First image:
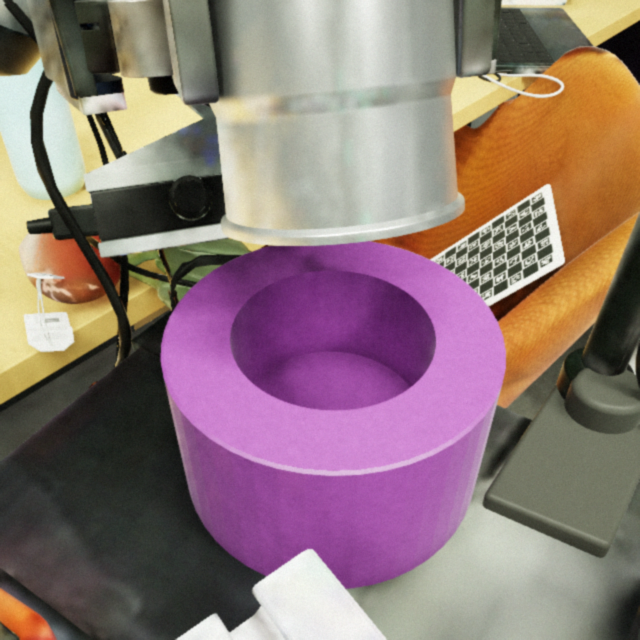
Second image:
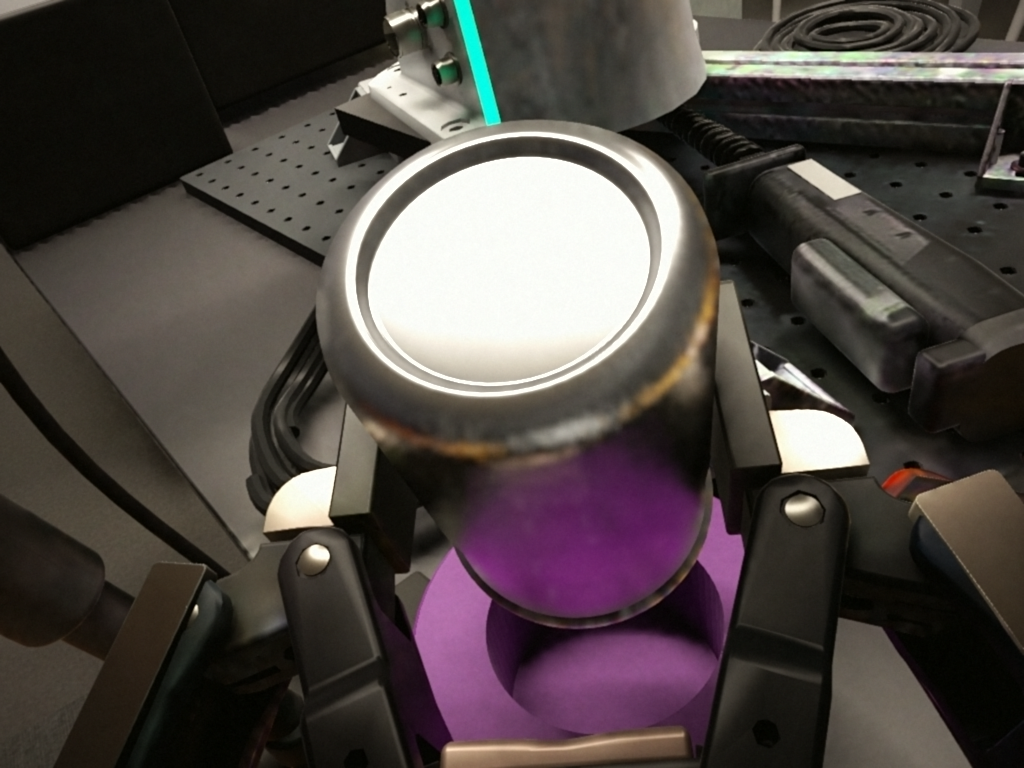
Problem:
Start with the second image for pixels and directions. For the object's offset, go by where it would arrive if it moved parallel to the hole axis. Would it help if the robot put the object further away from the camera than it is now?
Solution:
No

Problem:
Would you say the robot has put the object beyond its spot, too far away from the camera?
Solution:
Yes

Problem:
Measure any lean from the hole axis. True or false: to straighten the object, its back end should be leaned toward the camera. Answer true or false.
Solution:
false

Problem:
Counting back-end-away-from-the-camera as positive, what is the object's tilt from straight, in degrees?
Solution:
-21.2 degrees

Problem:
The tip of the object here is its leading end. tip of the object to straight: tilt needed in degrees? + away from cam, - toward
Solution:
-21.2°
